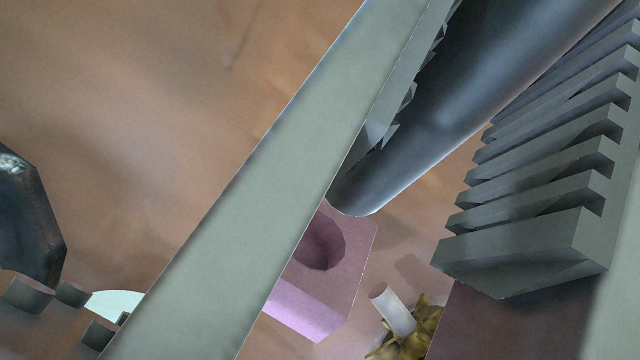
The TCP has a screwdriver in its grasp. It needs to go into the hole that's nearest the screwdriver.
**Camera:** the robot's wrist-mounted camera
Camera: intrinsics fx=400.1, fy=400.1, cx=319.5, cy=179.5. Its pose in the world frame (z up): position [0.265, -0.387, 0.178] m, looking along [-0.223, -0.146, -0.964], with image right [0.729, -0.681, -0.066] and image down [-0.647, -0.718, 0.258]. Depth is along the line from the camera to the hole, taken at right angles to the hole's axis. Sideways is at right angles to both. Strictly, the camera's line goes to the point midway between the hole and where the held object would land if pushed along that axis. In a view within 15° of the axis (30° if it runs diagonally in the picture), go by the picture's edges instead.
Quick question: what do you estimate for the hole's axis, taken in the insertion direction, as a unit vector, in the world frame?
[-0.85, -0.23, -0.48]

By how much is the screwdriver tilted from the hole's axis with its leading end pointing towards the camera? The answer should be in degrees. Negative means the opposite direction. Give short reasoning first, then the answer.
If it were straight, the screwdriver would be seen about 48° from end-on
It's seen about 37° from end-on
Its tail end leans 48 - 37 = 11° towards the camera, so its leading end points away from the camera
=> -11

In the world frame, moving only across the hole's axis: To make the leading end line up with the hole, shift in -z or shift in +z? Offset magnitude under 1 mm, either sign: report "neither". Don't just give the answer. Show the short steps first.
Move right ≈ 1.9 mm, along [0.16, -0.97, 0.19]
Move away from the camera ≈ 8.8 mm, along [0.51, -0.08, -0.86]
z: 1.9 × 0.19 + 8.8 × -0.86 = -7.2 mm
=> -z

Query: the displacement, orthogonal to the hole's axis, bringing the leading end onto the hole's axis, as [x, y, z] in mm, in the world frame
[4.8, -2.6, -7.2]

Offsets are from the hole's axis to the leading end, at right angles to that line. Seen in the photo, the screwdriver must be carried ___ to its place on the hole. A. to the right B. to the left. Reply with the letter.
A

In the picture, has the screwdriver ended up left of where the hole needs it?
Yes

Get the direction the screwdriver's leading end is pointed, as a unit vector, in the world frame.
[-0.74, -0.22, -0.64]

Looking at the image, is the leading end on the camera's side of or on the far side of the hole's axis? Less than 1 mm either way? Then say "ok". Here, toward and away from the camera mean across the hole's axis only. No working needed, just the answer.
Camera's side
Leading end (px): (347, 189)
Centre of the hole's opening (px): (314, 237)
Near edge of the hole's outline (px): (296, 260)
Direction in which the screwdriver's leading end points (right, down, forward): [-0.34, 0.47, 0.81]
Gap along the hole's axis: 33.2 mm
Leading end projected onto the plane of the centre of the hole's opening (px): (296, 250)
